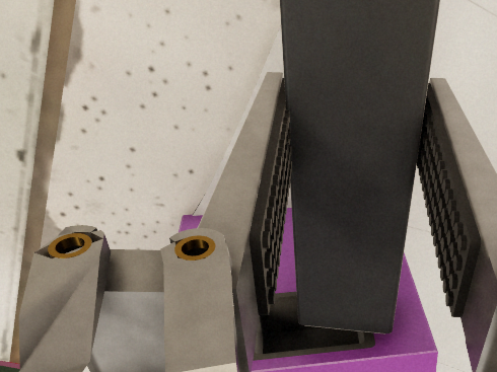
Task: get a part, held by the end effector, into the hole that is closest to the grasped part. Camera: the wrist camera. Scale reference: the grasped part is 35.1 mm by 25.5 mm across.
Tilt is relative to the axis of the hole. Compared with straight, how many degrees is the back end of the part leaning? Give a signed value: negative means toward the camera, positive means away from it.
-6.6°
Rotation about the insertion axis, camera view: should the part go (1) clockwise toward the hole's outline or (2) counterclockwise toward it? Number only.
2
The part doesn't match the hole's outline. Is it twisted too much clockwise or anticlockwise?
clockwise
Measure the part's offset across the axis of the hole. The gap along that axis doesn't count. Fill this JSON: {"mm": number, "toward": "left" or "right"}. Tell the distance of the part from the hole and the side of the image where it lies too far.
{"mm": 15.8, "toward": "right"}
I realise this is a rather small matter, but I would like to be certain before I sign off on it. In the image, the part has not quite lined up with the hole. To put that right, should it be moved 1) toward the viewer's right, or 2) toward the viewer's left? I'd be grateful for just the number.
2
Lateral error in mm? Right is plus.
15.8 mm
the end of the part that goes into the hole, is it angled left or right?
left
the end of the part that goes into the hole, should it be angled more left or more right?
right
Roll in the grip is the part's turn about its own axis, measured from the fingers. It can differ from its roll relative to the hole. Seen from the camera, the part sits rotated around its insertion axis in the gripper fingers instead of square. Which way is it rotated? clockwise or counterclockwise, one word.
clockwise
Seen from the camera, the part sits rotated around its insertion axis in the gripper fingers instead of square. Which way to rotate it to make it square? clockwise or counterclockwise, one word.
counterclockwise
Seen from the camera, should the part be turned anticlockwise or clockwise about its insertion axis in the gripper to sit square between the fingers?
Anticlockwise
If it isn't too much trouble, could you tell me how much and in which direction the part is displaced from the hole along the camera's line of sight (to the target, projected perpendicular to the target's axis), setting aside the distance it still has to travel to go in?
2.6 mm away from the camera
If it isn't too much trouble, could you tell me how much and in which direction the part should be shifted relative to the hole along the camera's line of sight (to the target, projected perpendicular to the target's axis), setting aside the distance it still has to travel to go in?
2.6 mm toward the camera
